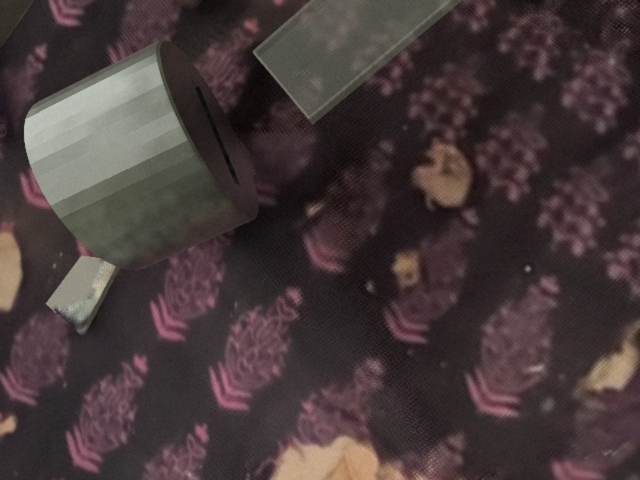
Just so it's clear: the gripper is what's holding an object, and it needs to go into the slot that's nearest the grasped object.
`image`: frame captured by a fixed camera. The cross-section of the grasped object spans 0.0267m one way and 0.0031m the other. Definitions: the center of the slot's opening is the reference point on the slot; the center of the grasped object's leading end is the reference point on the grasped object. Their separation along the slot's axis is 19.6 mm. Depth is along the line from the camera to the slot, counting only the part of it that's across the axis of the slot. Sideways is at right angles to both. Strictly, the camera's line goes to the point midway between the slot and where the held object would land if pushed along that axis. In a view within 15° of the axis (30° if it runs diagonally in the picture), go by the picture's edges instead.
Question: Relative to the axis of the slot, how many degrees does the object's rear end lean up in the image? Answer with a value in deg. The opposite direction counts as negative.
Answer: 14
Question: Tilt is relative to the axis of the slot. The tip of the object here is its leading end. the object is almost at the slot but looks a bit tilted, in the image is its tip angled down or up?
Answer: its tip is angled down.
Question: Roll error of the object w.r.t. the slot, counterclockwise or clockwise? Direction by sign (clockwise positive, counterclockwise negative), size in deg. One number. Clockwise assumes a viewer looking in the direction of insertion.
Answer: 17
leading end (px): [281, 86]
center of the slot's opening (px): [216, 133]
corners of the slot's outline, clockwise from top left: [191, 79], [198, 86], [240, 186], [234, 183]
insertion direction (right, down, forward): [-0.91, 0.39, 0.10]
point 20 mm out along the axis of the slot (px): [288, 99]
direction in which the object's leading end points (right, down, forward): [-0.78, 0.62, 0.10]
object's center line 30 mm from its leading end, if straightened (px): [394, 32]
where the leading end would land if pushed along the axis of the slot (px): [210, 120]
